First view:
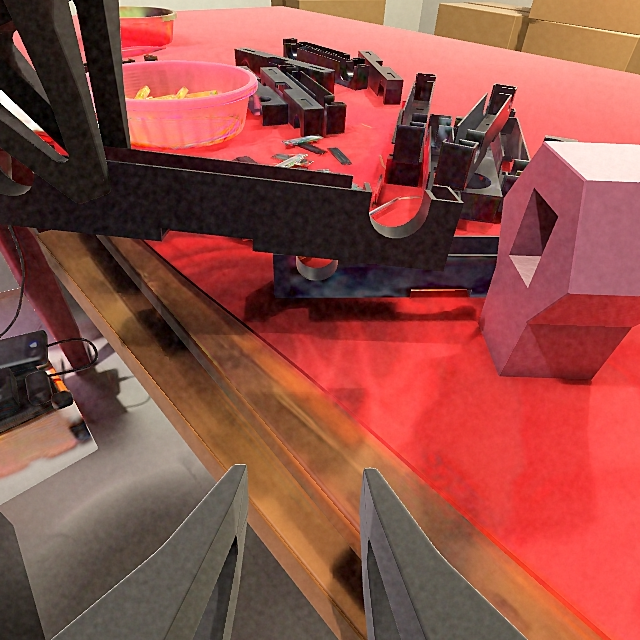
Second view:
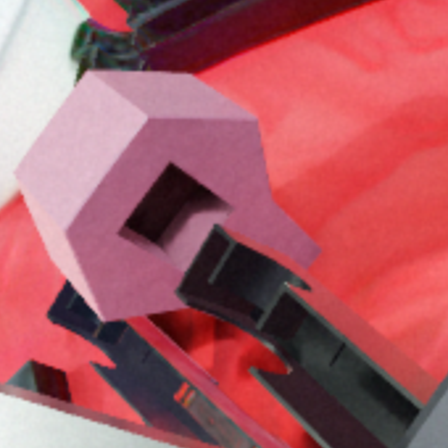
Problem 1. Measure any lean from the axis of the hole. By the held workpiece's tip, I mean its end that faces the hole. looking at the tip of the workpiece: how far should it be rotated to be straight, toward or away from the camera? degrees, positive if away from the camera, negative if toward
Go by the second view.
-5°

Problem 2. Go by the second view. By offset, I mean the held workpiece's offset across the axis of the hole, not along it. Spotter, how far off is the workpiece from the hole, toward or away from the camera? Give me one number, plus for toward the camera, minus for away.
+2.4 mm

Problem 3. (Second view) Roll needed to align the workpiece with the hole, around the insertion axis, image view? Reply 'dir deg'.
cw 8
